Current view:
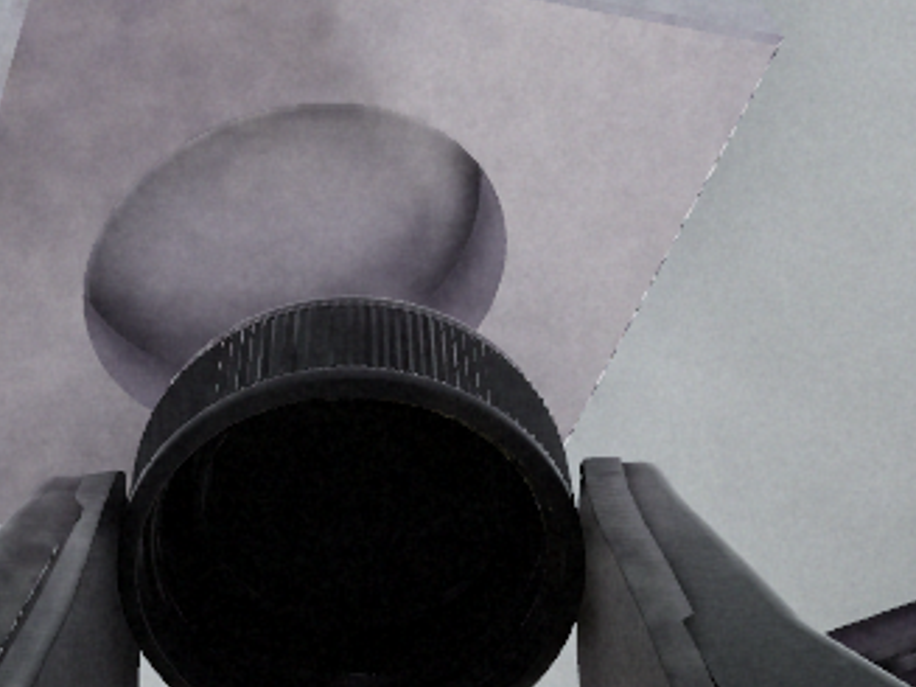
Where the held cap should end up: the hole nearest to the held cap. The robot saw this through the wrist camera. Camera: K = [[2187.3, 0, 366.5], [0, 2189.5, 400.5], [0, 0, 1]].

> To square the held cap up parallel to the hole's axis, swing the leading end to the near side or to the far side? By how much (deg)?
15.1° to the near side

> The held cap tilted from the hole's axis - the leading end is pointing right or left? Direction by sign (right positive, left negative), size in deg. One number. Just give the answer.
9.6

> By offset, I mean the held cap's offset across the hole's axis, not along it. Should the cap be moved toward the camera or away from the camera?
toward the camera

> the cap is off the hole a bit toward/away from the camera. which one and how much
away, 2 mm

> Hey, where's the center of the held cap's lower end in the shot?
(351, 472)

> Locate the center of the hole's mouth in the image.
(298, 281)

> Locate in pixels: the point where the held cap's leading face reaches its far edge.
(394, 635)

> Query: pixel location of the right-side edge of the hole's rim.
(504, 215)

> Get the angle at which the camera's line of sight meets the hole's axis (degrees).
42.0

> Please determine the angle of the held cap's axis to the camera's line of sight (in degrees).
33.3

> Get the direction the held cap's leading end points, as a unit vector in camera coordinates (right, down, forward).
[-0.01, -0.52, 0.85]

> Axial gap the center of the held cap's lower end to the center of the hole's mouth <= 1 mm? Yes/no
No

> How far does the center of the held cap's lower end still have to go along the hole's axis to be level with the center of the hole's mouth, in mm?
19 mm

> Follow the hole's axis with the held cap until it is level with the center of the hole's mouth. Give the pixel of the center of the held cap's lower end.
(296, 297)

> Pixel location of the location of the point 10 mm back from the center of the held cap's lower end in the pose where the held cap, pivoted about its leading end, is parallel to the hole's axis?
(385, 578)

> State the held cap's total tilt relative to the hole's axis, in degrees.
17.8
